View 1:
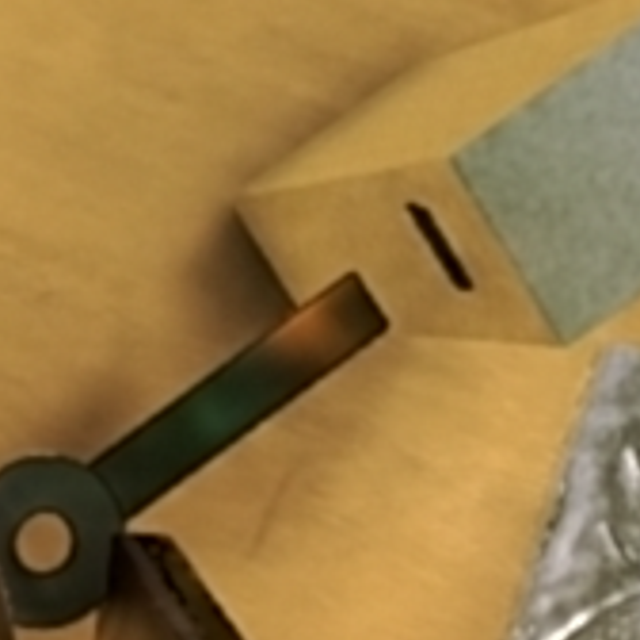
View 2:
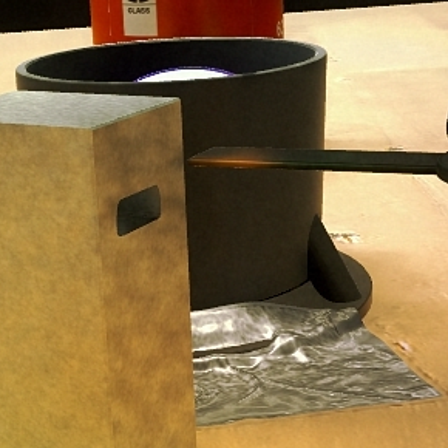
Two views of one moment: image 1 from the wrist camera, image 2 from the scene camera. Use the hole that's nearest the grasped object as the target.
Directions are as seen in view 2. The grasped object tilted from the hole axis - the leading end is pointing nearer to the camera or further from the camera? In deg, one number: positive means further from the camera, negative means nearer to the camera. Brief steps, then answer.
Leading end at (199,155)
30 mm back along its center line: (399,159)
If it were straight, that would be at (397,171)
The difference has a component of 0.8 px further from the camera
At about 2.87 px/mm, that's 0.8 / 2.87 = 0.3 mm
Its back end leans asin(0.3 / 30) = 1° that way, so its leading end points nearer to the camera
Final answer: -1
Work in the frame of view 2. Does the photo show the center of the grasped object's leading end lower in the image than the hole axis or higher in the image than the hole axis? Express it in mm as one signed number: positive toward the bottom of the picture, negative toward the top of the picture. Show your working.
Leading end at (199,155), hole at (138,210)
Gap along the axis ≈ 12.2 mm
Pushed straight in, it lands at (128,150)
Its miss has a component of 58.4 px toward the top of the picture
Scale that way ≈ 6.64 px/mm
Offset = 58.4 / 6.64 = 8.8 mm
Final answer: -8.8
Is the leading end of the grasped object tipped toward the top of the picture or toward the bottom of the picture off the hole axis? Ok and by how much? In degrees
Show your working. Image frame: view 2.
Leading end at (199,155)
30 mm back along its center line: (399,159)
If it were straight, that would be at (397,171)
The difference has a component of 11.9 px toward the top of the picture
At about 7.74 px/mm, that's 11.9 / 7.74 = 1.5 mm
Its back end leans asin(1.5 / 30) = 3° that way, so its leading end points toward the bottom of the picture
Final answer: 3° down
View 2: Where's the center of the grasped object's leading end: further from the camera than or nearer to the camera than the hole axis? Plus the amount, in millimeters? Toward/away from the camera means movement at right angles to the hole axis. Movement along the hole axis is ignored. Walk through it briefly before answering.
View 2: leading end at (199,155), hole at (138,210)
View 1: leading end at (374,297), hole at (440,246)
Let g be the gap along the axis, d the offset away from view 2's camera, and s the offset downward in view 2
s ≈ -8.8 mm
In view 2 it looks 7.7 mm out along the axis: 0.84 g + 0.54 d + 0.01 s = 7.7
In view 1 it looks 0.4 mm across the axis (down is positive): 0.87 d - 0.48 s = 0.4
Solving: g = 12.1 mm, d = -4.4 mm
Final answer: 4.4 mm nearer
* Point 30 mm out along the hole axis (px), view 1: (223,398)
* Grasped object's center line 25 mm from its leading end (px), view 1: (191,434)
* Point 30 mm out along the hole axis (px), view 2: (318,229)
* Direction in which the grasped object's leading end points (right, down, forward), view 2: [-0.82, -0.08, 0.56]
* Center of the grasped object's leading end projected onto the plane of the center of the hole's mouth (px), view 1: (469,230)
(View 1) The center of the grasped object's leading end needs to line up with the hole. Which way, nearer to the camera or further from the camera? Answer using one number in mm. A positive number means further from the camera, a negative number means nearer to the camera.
+9.8
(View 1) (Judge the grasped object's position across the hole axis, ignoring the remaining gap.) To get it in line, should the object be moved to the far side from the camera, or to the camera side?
To the far side from the camera, 9.8 mm.
